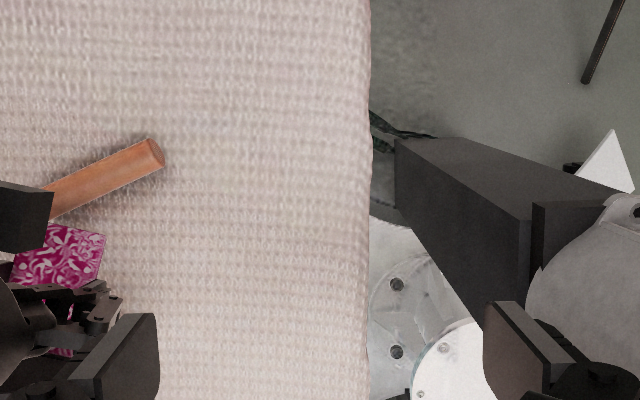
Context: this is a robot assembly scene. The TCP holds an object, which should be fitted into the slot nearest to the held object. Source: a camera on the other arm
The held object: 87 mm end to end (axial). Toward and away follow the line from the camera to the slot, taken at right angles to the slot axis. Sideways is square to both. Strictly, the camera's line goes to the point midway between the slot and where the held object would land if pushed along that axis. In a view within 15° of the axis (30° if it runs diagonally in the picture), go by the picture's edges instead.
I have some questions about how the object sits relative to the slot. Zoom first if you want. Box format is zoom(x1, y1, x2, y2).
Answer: zoom(0, 170, 220, 390)
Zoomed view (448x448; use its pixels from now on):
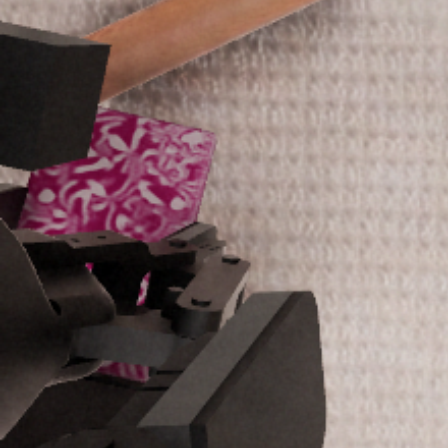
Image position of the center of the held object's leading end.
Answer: (68, 368)
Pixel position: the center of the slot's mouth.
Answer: (67, 373)
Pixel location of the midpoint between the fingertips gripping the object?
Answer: (106, 235)
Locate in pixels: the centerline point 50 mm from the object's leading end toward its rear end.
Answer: (109, 219)
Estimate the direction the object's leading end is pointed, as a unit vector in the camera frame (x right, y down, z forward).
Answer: [-0.19, 0.97, -0.16]
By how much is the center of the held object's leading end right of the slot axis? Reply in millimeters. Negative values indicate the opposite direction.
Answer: 0
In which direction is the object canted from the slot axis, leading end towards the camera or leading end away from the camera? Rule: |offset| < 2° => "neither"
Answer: Towards
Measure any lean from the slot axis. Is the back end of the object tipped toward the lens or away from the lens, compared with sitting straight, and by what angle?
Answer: Away from the lens, 20°
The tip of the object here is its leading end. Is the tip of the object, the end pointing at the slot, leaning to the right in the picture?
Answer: No
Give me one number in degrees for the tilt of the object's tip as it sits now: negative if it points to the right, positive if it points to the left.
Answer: +6°
